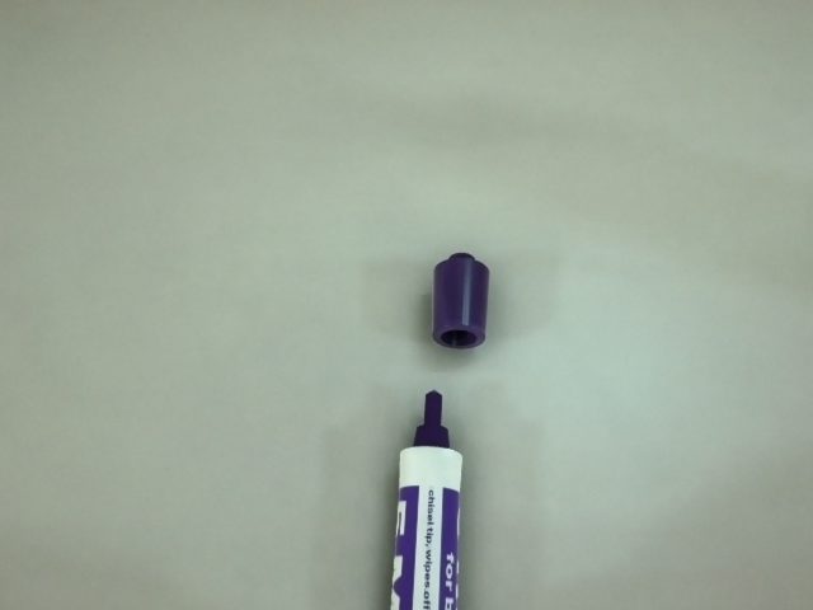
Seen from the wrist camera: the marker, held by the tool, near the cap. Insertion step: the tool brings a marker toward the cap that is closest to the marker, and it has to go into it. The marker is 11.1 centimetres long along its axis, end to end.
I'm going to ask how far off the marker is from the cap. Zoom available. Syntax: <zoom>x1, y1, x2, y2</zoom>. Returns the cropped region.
<zoom>330, 270, 540, 480</zoom>
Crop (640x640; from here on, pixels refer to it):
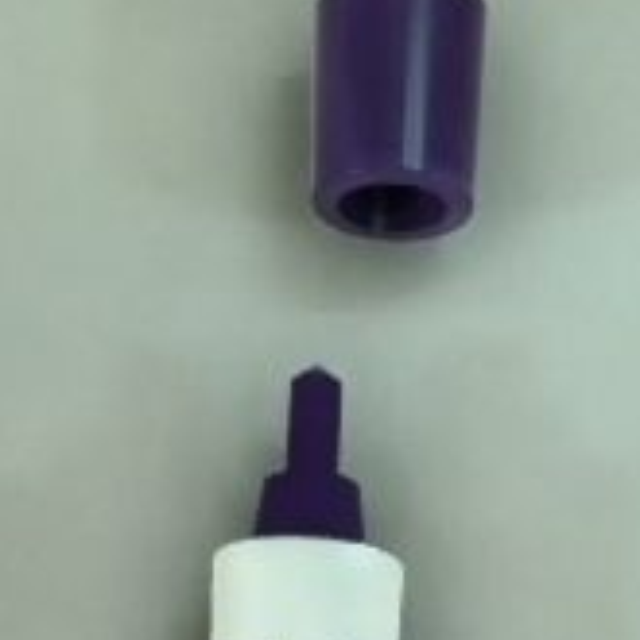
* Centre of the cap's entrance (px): (392, 208)
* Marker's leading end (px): (317, 363)
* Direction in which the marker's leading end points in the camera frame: [0.07, -0.87, 0.49]
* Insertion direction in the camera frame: [0.08, -0.87, 0.49]
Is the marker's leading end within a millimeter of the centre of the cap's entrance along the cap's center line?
No
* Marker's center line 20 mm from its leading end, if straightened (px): (304, 570)
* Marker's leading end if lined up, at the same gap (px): (385, 369)
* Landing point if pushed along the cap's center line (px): (327, 202)
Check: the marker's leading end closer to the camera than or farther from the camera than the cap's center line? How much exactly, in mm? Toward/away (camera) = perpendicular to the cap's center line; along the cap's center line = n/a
Closer, 0.6 mm
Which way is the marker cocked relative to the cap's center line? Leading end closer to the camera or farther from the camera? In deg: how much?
0 deg
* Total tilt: 1 deg
